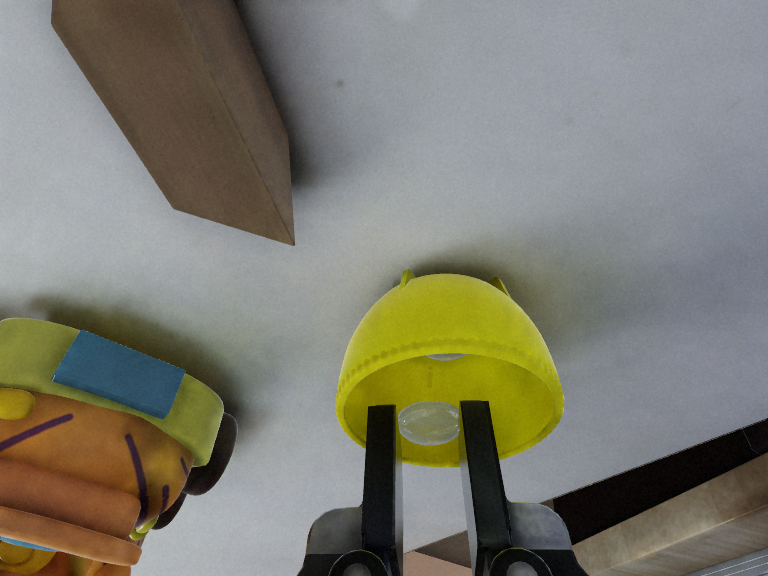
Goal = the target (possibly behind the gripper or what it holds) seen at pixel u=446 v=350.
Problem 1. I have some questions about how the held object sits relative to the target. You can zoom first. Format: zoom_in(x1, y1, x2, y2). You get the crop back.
zoom_in(340, 310, 500, 470)
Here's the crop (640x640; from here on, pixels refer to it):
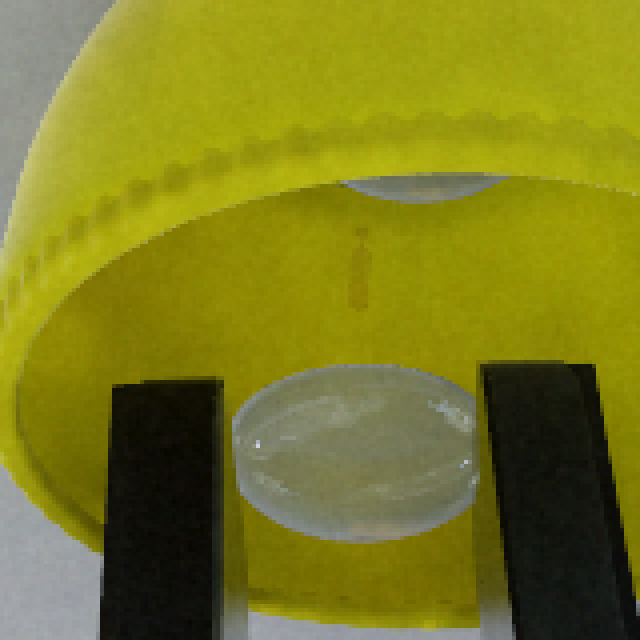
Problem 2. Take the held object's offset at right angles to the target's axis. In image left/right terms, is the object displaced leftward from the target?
Yes
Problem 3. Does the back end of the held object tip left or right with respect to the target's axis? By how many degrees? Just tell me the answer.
0 deg
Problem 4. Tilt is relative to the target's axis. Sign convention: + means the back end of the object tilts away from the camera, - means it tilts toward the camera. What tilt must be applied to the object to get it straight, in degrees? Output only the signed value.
-6
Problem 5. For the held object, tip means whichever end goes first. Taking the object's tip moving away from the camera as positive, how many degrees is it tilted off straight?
-6°
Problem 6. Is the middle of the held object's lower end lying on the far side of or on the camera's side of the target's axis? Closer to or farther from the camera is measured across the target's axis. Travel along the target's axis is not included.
far side
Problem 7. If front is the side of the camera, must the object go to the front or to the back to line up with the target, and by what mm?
To the front, 4.0 mm.
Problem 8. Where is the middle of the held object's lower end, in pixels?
[361, 415]
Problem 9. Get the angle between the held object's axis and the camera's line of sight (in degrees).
65
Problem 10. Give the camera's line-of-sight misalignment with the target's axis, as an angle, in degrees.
52
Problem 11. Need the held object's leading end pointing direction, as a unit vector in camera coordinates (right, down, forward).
[0.02, -0.78, 0.63]
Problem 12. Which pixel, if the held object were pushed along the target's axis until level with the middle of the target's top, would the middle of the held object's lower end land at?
[352, 195]
